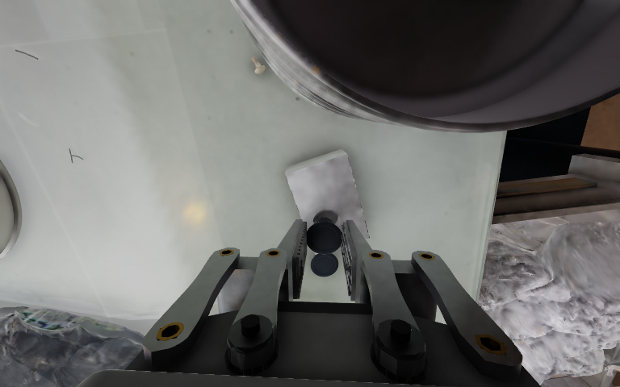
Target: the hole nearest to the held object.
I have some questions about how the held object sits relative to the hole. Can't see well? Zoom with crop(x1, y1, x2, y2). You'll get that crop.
crop(270, 170, 370, 270)
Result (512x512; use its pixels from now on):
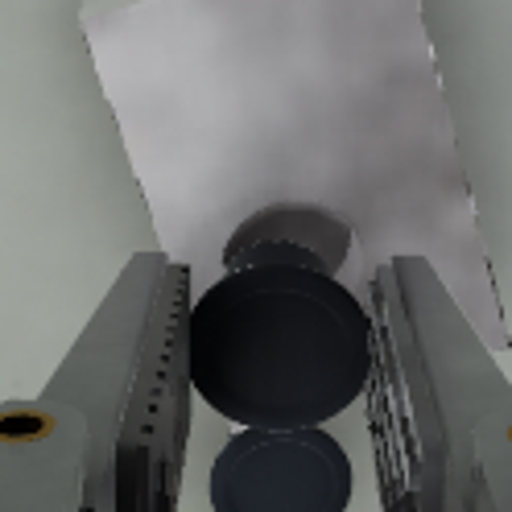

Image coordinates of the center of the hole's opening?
(292, 266)

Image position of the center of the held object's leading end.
(277, 289)

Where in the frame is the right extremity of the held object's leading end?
(333, 278)

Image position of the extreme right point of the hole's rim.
(360, 248)

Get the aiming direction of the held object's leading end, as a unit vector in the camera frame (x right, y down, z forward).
[0.05, -0.36, 0.93]

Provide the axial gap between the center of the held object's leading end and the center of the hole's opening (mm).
11.4

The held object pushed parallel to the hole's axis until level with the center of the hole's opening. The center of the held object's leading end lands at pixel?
(269, 255)

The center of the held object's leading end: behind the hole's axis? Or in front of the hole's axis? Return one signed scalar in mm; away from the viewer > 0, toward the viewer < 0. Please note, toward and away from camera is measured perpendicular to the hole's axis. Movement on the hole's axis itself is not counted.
-2.8

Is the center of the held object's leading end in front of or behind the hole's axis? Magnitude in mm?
2.8 mm in front

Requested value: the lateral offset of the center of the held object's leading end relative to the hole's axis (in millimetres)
4.0
